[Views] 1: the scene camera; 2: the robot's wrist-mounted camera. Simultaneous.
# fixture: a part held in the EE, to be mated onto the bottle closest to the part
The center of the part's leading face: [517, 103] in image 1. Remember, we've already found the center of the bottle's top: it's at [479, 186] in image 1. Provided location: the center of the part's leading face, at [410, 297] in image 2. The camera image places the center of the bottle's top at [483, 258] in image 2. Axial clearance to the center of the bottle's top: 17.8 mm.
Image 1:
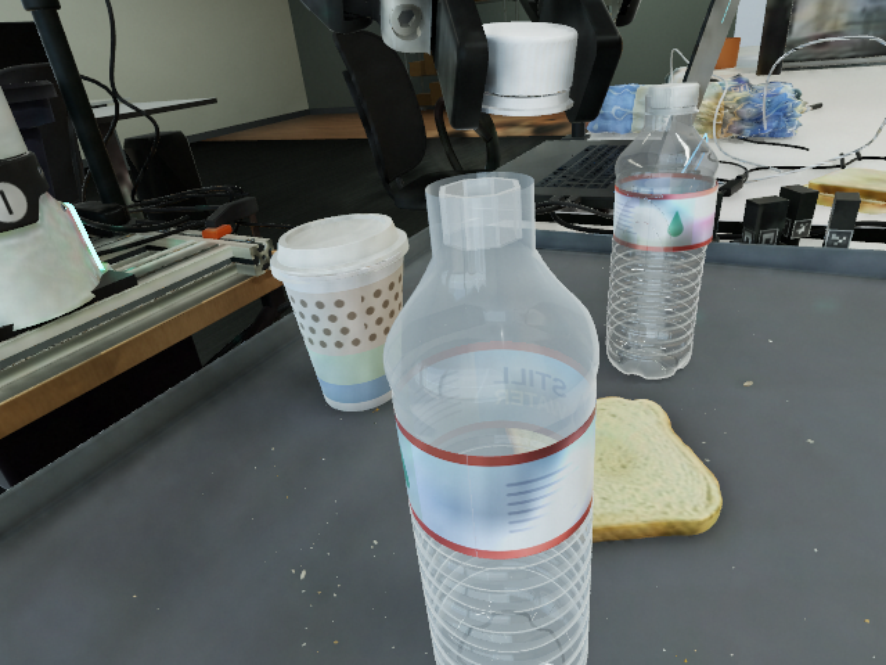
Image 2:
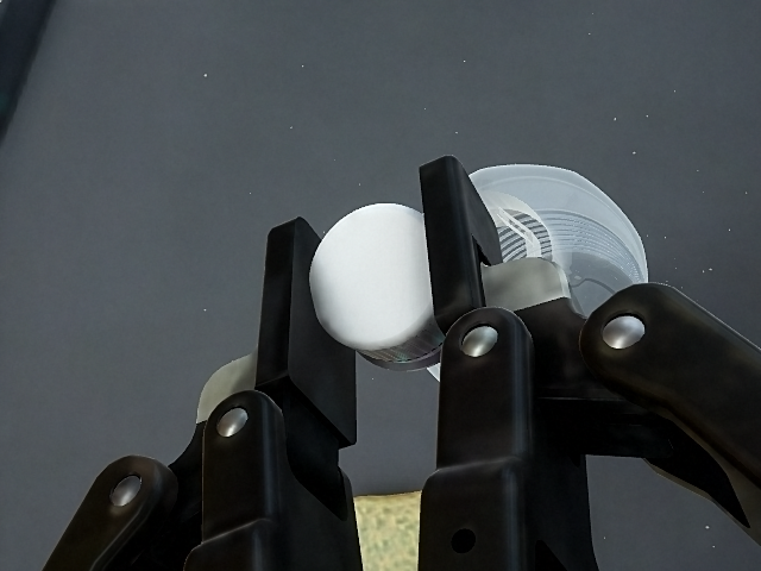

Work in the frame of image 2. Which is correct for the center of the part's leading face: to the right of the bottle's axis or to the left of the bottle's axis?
Left
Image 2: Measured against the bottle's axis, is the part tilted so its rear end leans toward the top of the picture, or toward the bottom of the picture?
Up
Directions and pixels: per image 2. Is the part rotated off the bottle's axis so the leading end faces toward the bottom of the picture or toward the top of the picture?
Down
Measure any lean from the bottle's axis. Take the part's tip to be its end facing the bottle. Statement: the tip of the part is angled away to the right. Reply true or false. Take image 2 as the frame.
true
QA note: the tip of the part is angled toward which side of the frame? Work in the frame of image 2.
Right
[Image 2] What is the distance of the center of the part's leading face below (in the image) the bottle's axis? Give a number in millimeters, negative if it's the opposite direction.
9.4
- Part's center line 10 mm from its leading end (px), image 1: [520, 59]
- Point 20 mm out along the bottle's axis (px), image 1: [473, 101]
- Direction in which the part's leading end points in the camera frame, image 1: [0.01, 0.81, 0.59]
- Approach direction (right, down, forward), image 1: [0.09, 0.88, 0.46]
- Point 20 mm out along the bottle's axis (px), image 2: [461, 241]
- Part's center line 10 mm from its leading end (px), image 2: [389, 283]
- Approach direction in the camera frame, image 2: [0.30, 0.12, 0.95]
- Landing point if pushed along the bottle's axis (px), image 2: [433, 307]
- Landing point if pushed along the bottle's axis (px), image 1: [519, 175]
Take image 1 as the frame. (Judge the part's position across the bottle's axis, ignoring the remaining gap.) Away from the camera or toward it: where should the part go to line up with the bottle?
Toward it
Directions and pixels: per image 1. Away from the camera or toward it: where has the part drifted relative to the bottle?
Away from it
